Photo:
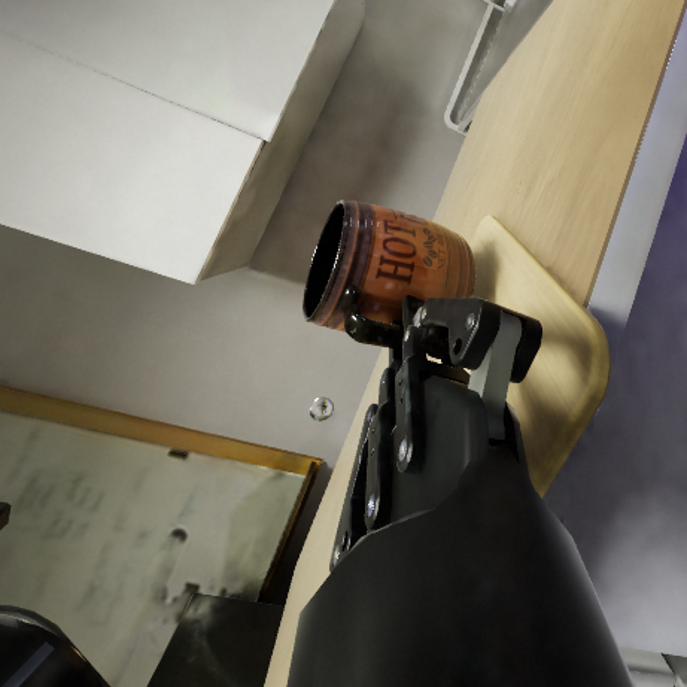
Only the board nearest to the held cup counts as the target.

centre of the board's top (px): (476, 326)
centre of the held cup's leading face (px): (445, 282)
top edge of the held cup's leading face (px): (456, 235)
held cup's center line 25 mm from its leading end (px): (421, 276)
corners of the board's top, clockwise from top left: (485, 209), (614, 346), (456, 613), (433, 320)
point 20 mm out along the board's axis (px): (454, 318)
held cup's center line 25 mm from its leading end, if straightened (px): (418, 273)
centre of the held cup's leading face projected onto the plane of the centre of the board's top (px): (478, 294)
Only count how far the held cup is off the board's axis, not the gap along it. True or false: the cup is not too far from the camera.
False
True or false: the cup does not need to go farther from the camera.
True
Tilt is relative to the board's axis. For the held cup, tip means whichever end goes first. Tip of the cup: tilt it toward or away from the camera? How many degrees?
Toward, 20°
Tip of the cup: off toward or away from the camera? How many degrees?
Away, 20°
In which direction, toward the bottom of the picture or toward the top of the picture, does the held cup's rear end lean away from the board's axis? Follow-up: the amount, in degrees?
6° down
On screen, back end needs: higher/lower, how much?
Higher, 6°
